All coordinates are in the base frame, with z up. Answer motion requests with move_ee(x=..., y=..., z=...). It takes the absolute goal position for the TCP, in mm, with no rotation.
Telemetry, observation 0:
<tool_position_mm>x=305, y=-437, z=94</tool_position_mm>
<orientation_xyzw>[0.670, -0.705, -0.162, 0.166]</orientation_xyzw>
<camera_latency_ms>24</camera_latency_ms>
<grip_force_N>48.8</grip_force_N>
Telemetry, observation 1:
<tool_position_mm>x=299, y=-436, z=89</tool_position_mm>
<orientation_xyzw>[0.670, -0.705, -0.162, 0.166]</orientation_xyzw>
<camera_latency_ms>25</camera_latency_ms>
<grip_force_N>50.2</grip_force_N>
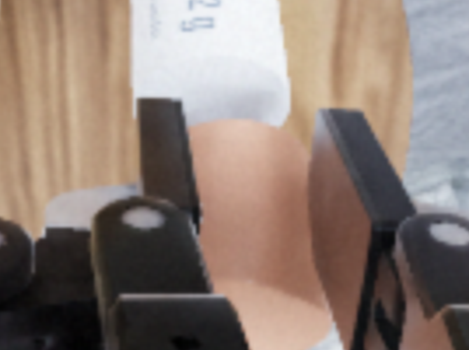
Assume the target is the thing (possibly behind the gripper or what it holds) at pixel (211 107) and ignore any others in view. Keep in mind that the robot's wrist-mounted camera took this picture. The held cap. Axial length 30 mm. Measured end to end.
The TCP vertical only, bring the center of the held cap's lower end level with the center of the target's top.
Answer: move_ee(x=299, y=-436, z=81)
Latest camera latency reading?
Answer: 25 ms
